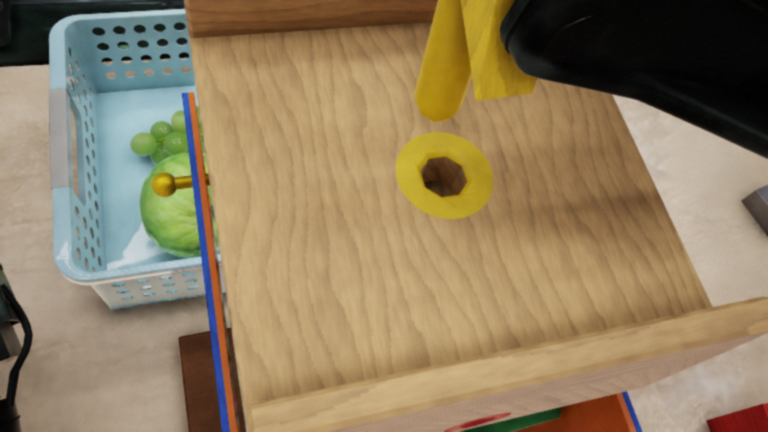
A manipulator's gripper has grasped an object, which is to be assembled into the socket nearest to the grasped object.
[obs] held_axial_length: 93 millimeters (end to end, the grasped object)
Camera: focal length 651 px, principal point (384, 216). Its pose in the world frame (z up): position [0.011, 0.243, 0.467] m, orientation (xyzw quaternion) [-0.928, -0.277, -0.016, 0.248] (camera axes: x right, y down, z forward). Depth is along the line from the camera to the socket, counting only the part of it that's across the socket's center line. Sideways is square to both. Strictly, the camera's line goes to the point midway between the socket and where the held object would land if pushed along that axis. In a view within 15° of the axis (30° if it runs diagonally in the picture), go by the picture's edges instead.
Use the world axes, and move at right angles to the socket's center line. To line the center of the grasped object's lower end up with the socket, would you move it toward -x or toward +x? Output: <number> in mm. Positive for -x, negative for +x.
-8.8
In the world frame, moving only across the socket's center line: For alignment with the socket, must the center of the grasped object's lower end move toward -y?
Yes
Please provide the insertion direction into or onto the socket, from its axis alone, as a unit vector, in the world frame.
[0.00, 0.00, -1.00]
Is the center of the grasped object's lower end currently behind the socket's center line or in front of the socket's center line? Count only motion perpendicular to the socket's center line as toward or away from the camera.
Behind
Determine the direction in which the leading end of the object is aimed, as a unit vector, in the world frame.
[0.06, -0.03, -1.00]
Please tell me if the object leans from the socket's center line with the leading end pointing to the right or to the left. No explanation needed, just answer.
Right
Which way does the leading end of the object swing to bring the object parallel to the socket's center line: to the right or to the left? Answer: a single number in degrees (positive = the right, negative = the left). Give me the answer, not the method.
-3
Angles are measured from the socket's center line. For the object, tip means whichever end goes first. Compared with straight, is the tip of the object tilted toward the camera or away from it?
The tip is tilted 2° toward the camera.
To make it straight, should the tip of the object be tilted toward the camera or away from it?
The tip should be tilted 2° away from the camera.
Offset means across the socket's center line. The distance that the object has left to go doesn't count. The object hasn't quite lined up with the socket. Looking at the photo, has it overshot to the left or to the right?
It has overshot to the left.
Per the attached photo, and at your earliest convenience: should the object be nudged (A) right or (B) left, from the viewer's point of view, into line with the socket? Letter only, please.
A
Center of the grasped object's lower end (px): (435, 108)
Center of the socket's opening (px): (445, 174)
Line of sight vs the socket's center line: 34°
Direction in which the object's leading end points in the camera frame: [-0.13, 0.51, 0.85]
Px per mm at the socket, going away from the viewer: 3.5
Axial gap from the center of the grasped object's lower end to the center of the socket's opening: 15.2 mm
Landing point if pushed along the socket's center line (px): (420, 145)
